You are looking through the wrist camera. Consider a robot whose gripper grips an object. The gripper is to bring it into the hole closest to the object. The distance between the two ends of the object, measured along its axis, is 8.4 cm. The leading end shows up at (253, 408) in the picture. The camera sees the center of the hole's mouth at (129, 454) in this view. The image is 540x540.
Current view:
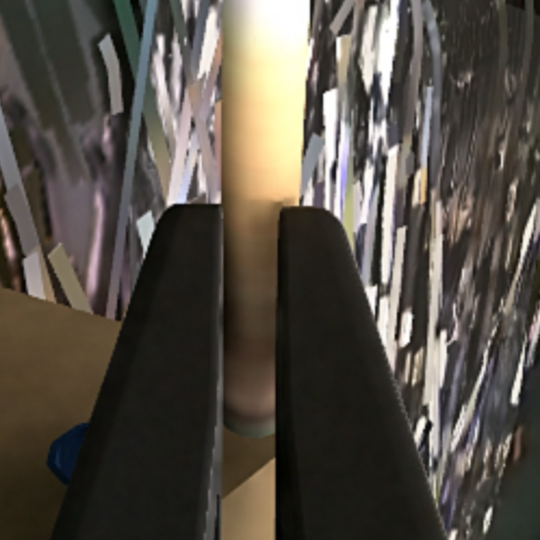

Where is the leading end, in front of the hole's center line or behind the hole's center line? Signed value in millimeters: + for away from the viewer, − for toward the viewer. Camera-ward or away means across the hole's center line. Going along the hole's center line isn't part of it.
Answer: -1

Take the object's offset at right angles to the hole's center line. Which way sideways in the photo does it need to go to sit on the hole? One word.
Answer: left

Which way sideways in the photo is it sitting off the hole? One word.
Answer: right

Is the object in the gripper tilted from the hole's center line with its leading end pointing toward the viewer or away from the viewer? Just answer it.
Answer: Away
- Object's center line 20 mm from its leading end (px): (259, 205)
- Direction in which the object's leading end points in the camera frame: [-0.03, 0.72, 0.69]
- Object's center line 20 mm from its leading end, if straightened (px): (255, 126)
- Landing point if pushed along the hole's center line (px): (253, 460)
